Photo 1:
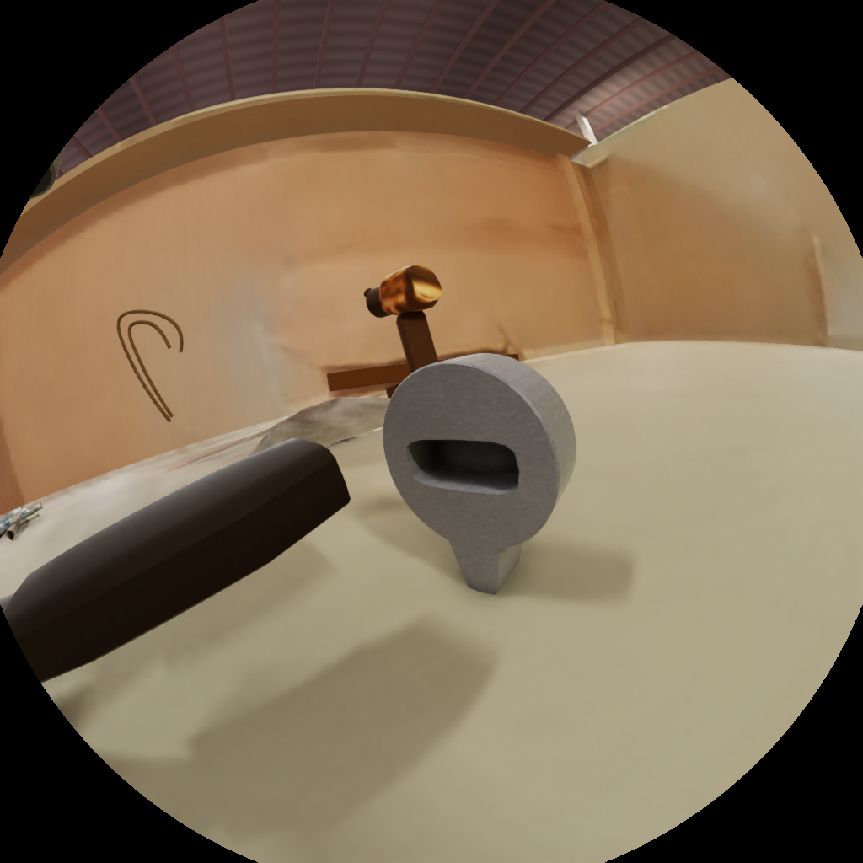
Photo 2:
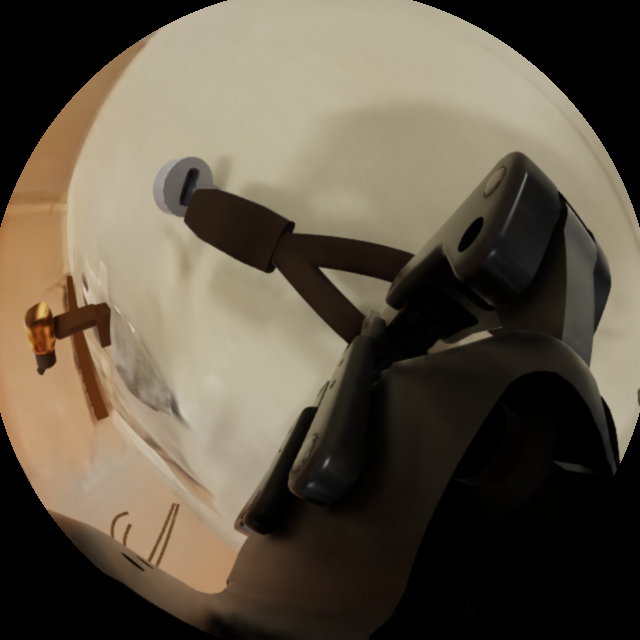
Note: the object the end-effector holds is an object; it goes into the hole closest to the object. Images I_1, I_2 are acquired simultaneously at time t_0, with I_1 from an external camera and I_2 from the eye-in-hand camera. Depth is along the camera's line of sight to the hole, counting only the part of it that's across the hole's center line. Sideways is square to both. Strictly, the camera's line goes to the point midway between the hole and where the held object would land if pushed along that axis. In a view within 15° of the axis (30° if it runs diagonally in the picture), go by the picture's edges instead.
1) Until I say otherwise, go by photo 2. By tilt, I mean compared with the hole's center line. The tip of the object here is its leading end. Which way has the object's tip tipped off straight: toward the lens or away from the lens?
Toward the lens, by 4°.
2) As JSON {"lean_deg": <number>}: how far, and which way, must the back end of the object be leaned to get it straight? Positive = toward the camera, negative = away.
{"lean_deg": 4}
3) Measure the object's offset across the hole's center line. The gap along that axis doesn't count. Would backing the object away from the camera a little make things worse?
No
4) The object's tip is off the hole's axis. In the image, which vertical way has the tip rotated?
Up
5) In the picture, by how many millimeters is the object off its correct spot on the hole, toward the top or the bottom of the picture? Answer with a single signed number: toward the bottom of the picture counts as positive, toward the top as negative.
+15.7 mm
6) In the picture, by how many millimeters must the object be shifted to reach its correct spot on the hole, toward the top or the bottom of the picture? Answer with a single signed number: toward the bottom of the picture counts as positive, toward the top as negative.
-15.7 mm
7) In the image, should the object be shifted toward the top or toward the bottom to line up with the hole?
Toward the top
